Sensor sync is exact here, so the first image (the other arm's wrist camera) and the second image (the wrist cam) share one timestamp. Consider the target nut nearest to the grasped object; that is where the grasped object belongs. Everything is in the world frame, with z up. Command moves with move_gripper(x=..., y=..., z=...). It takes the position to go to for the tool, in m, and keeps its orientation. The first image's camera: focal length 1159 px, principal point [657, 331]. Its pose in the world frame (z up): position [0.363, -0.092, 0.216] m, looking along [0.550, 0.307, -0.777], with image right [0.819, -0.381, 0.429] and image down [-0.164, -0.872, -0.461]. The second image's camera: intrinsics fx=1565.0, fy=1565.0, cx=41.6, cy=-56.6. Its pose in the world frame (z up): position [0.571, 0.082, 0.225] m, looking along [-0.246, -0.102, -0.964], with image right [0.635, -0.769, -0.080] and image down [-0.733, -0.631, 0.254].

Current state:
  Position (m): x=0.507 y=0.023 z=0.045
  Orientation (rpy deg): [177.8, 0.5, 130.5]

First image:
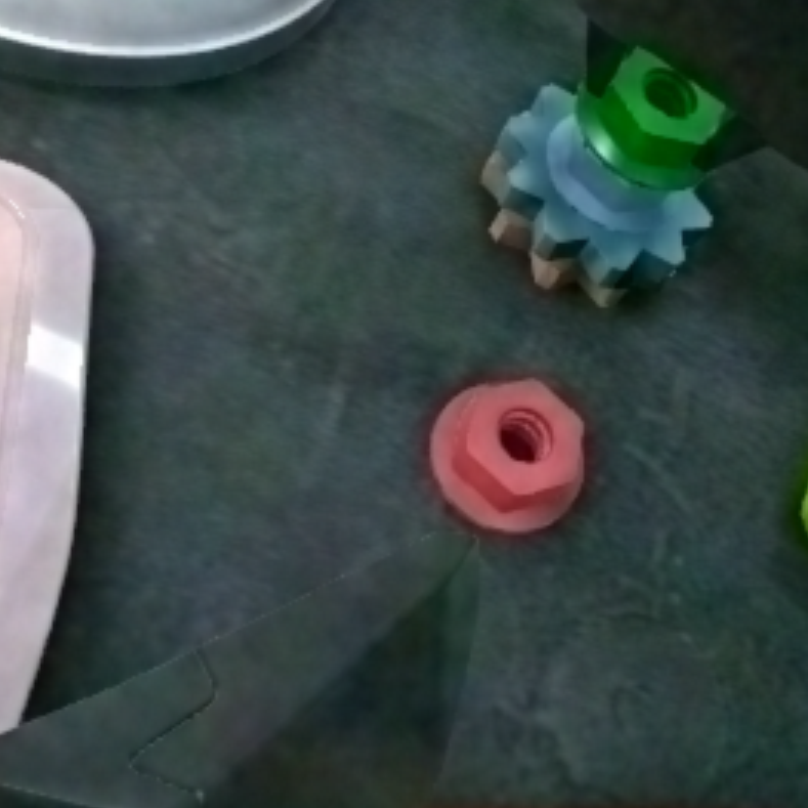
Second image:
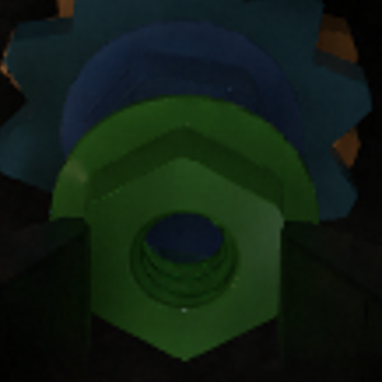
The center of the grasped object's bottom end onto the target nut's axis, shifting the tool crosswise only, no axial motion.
move_gripper(x=0.509, y=0.025, z=0.045)
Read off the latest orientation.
[177.8, 0.5, 130.5]
